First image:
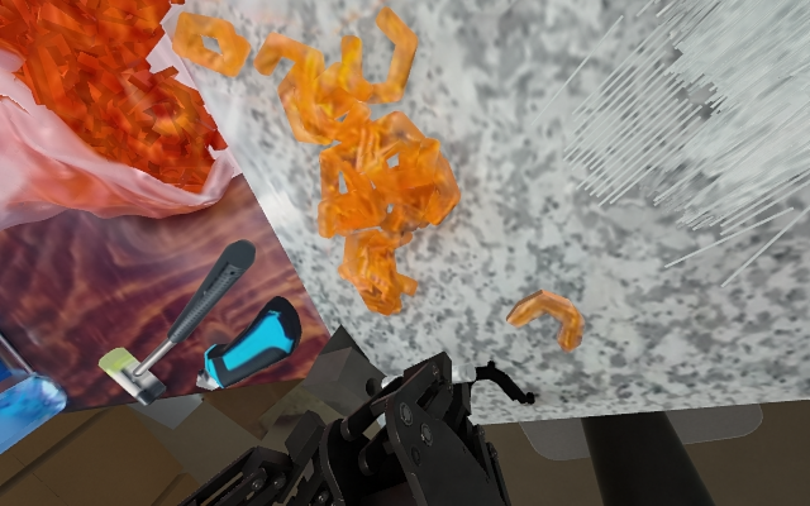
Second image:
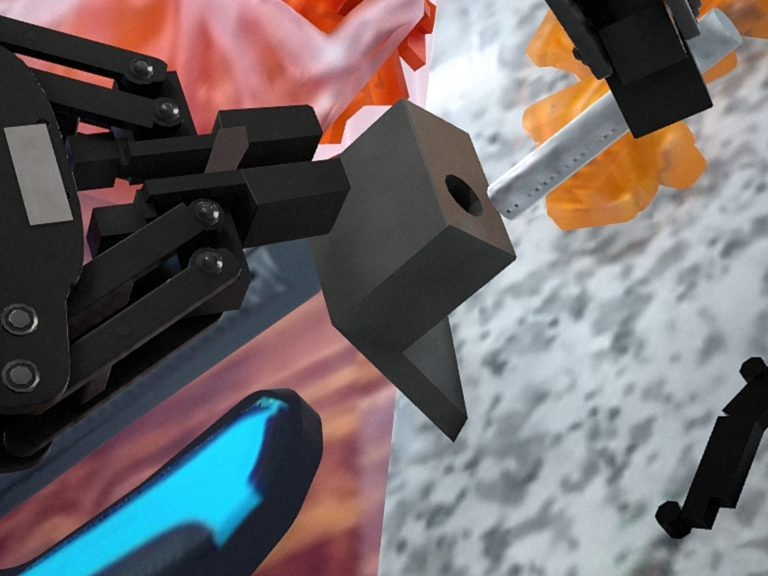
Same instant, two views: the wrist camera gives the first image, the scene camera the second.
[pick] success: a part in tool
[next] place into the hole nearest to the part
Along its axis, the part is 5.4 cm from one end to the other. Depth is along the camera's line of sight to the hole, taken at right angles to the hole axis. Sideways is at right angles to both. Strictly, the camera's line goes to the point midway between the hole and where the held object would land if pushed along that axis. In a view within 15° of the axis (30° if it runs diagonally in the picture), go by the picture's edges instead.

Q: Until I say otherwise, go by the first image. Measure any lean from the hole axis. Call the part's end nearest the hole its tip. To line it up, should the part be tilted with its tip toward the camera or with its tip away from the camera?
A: Tilt it 2° with its tip away from the camera.
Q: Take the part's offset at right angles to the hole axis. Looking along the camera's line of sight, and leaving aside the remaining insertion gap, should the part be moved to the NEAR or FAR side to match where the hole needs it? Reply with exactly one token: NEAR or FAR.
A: NEAR
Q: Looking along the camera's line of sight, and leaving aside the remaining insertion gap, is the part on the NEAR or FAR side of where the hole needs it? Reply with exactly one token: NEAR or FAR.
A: FAR
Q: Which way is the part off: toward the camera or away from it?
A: Away from the camera, 5.9 mm.
